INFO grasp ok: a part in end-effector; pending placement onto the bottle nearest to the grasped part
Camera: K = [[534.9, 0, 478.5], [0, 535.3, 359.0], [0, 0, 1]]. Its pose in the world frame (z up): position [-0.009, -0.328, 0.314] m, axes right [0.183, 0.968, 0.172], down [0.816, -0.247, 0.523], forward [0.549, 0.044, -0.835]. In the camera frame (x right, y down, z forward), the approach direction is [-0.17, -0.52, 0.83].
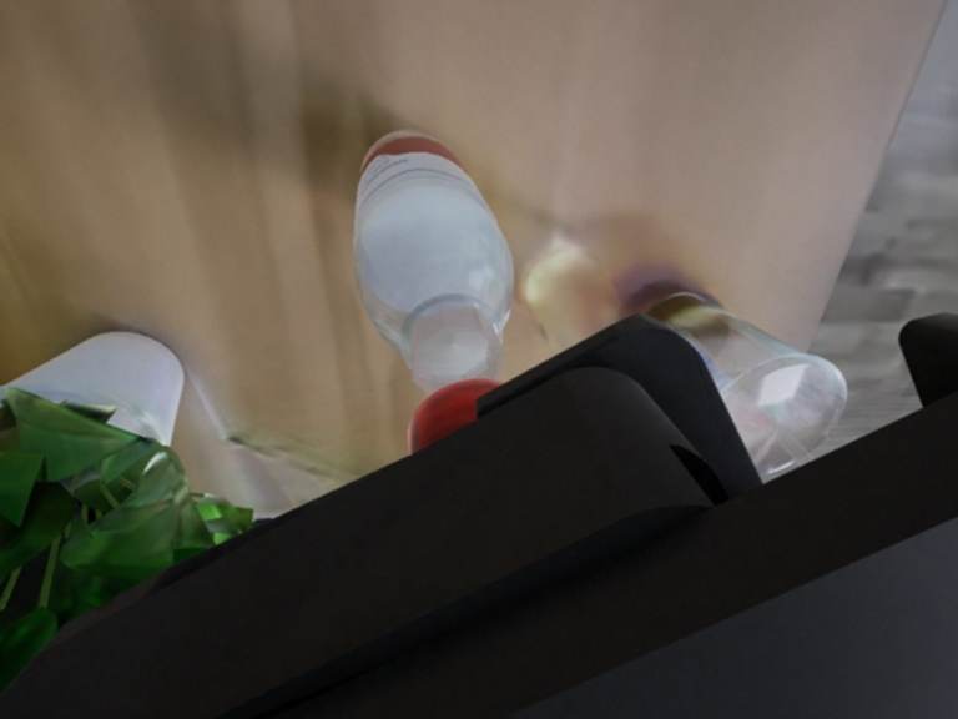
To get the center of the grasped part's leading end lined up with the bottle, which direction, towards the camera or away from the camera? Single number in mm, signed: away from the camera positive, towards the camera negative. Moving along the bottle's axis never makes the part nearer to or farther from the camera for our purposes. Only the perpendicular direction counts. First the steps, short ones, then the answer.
Leading end at x=474, y=433, bottle at x=458, y=366
Gap along the axis ≈ 27.3 mm
Pushed straight on, it lands at x=459, y=372
Its miss has a component of 6.1 px away from the camera
Scale that way ≈ 2.9 px/mm
Offset = 6.1 / 2.9 = 2.1 mm
=> -2.1

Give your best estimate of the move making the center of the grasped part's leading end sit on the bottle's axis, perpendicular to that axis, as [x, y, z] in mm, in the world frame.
[-2.1, 0.2, 0.0]

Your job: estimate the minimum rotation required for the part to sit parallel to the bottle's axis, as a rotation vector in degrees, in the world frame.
[-1, 0, 0]

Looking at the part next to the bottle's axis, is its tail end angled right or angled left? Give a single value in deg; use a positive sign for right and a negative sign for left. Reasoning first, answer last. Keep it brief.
Leading end at x=474, y=433
10 mm back along its center line: x=481, y=461
If it were straight, that would be at x=481, y=460
The difference has a component of 0.4 px left
At about 4.36 px/mm, that's 0.4 / 4.36 = 0.1 mm
Its tail end leans asin(0.1 / 10) = 1° that way, so its leading end points right
=> -1

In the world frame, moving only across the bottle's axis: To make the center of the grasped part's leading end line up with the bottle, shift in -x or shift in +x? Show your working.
Move right ≈ 0.2 mm, along [0.00, 1.00, 0.00]
Move away from the camera ≈ -2.1 mm, along [1.00, 0.00, 0.00]
x: 0.2 × 0.0 + -2.1 × 1.0 = -2.1 mm
=> -x

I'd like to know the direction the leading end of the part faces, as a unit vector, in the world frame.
[0.00, 0.01, -1.00]
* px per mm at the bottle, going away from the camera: 2.9
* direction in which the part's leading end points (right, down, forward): [-0.16, -0.53, 0.84]
